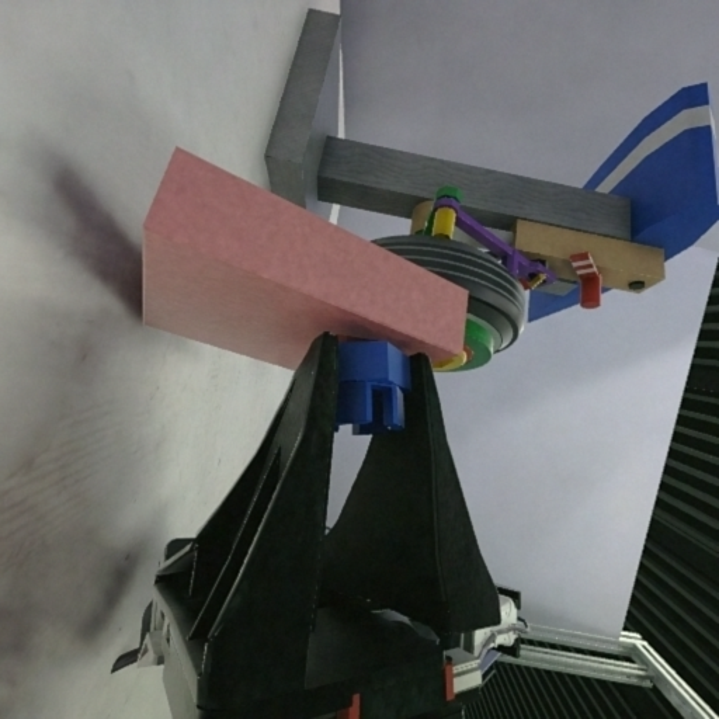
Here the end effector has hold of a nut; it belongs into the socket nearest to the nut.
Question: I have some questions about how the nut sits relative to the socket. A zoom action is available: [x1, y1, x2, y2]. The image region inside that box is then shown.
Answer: [240, 250, 440, 450]
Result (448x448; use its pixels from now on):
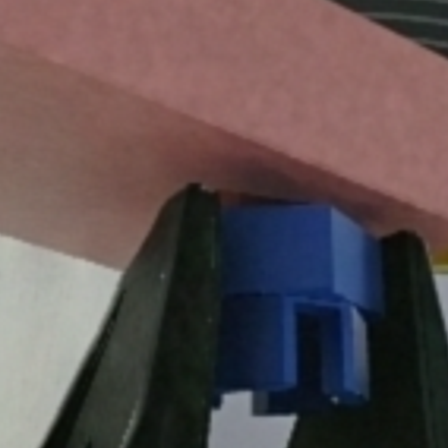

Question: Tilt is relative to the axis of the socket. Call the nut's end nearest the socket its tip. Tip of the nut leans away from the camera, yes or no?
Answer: Yes

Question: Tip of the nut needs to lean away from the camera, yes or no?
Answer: No

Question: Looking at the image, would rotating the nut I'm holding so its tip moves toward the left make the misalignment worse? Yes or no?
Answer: Yes

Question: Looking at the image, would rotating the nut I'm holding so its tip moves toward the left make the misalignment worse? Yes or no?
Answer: Yes

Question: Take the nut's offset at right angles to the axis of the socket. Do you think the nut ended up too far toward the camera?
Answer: Yes

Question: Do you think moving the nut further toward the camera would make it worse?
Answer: Yes
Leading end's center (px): [269, 241]
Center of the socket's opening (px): [276, 232]
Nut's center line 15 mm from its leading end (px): [270, 340]
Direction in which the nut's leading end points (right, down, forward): [-0.01, -0.94, 0.33]
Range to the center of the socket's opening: 14.5 cm
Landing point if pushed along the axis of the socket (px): [276, 202]
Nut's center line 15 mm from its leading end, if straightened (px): [251, 338]
